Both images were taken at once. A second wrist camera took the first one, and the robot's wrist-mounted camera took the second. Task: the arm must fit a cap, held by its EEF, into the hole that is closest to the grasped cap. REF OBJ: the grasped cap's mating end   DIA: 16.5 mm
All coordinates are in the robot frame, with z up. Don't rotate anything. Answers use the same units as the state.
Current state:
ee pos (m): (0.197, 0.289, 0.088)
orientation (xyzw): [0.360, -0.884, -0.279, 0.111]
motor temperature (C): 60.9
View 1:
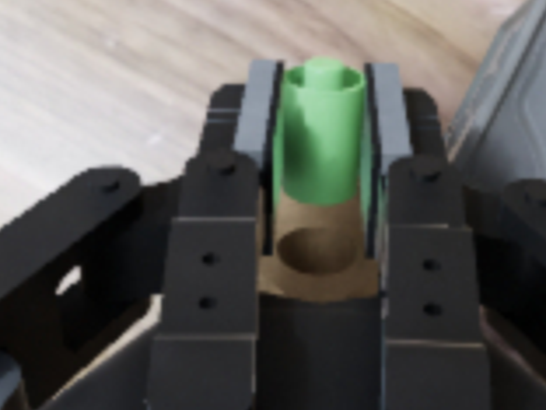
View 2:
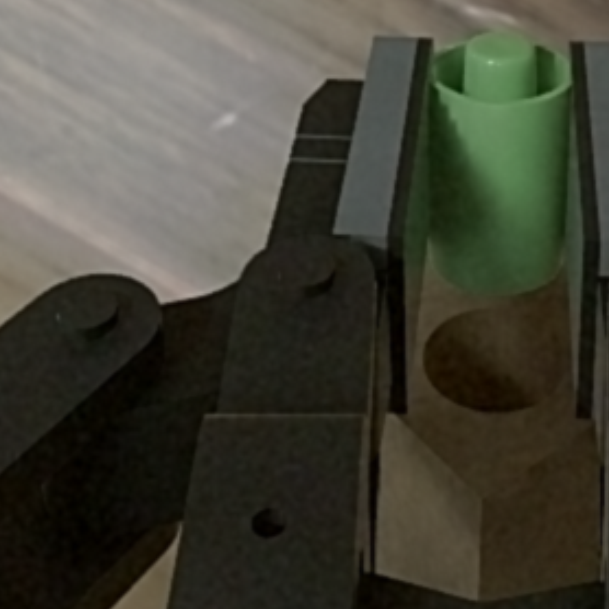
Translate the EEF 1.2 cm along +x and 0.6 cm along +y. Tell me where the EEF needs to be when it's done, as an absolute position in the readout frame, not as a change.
(0.209, 0.295, 0.088)

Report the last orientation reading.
[0.360, -0.884, -0.279, 0.111]
